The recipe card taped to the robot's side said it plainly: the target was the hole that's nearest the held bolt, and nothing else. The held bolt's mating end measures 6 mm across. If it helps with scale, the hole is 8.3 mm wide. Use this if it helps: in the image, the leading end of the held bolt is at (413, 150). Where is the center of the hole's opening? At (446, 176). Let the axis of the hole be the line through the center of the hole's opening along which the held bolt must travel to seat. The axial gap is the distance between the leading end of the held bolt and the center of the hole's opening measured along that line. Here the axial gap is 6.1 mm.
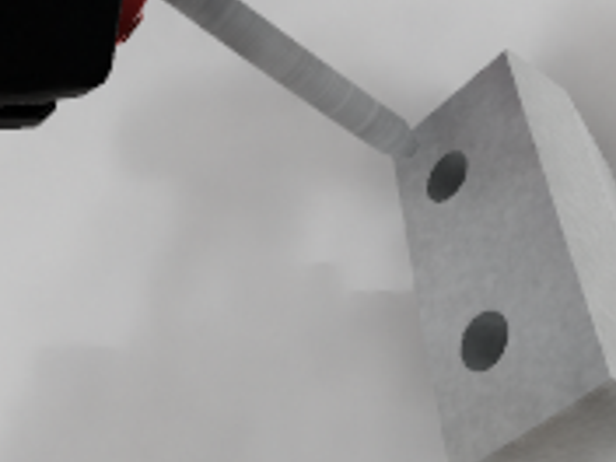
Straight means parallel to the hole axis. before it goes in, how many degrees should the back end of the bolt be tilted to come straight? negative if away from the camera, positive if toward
+4°

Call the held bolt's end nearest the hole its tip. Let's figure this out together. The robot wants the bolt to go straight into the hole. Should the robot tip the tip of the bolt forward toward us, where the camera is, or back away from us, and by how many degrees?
Back away from us, 4 degrees.

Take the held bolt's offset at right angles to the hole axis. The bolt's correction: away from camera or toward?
Toward the camera.

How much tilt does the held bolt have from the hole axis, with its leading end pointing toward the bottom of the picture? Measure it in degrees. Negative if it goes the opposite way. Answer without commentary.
3

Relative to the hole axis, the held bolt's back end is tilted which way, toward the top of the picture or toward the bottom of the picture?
Up

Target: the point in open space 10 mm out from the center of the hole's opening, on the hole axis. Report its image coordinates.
(396, 147)

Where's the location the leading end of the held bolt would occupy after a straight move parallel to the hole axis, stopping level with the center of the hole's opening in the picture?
(442, 168)

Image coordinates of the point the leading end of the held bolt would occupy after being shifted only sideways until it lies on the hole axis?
(416, 158)
